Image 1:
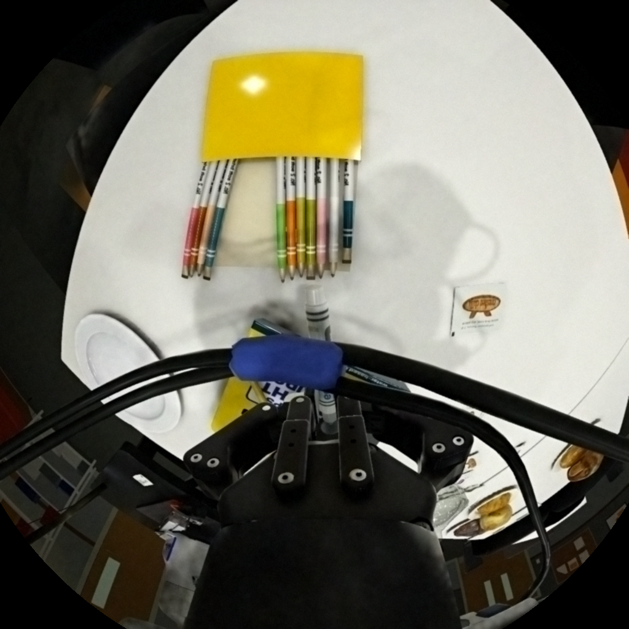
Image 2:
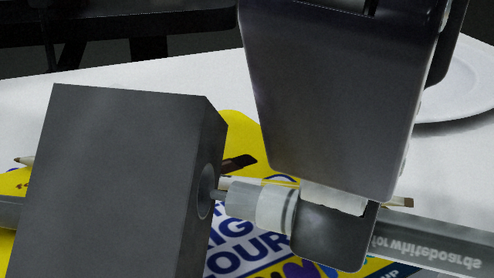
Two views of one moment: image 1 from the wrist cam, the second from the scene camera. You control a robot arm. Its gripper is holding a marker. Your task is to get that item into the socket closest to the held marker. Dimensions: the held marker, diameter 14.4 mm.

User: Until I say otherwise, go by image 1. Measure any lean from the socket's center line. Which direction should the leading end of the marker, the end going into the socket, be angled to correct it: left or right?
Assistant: right
